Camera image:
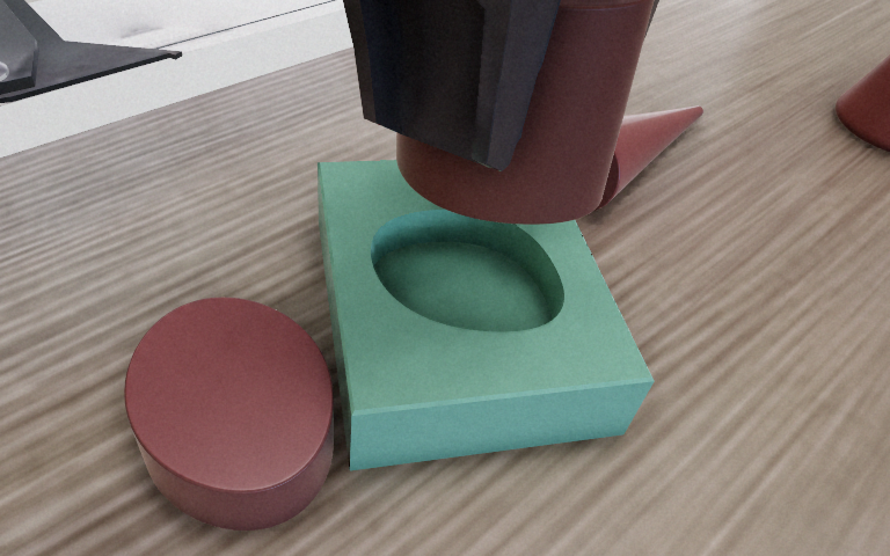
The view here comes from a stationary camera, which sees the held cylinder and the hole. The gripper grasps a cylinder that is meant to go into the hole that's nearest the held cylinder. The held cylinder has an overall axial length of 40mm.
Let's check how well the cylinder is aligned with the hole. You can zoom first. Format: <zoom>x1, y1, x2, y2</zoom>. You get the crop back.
<zoom>210, 10, 610, 410</zoom>
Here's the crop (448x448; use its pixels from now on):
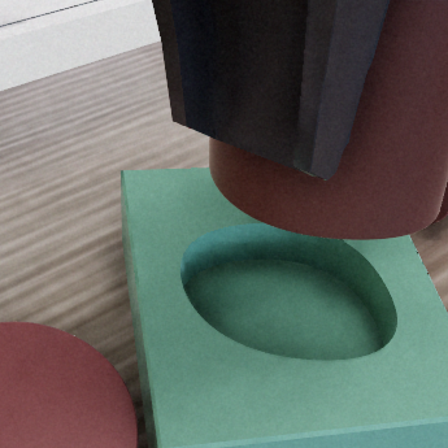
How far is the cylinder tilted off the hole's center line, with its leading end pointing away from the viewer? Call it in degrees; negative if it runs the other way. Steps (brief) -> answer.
If it were straight, the cylinder would be seen about 53° from end-on
It's seen about 54° from end-on
Its tail end leans 54 - 53 = 1° away from the viewer, so its leading end points toward the viewer
Answer: -1
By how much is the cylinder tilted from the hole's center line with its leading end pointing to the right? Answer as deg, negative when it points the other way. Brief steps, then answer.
Leading end at [320, 182]
10 mm back along its center line: [327, 132]
If it were straight, that would be at [331, 133]
The difference has a component of 3.3 px to the left
At about 6.1 px/mm, that's 3.3 / 6.1 = 0.5 mm
Its tail end leans asin(0.5 / 10) = 3° that way, so its leading end points to the right
Answer: 3
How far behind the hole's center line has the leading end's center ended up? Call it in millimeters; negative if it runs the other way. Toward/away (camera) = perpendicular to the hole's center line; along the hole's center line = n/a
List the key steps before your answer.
Leading end at [320, 182], hole at [287, 286]
Gap along the axis ≈ 20.6 mm
Pushed straight in, it lands at [302, 267]
Its miss has a component of 22.0 px away from the viewer
Scale that way ≈ 3.65 px/mm
Offset = 22.0 / 3.65 = 6.0 mm
Answer: 6.0
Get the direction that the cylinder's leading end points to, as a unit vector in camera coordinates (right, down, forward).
[-0.06, 0.71, 0.70]
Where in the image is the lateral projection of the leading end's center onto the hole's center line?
[304, 201]
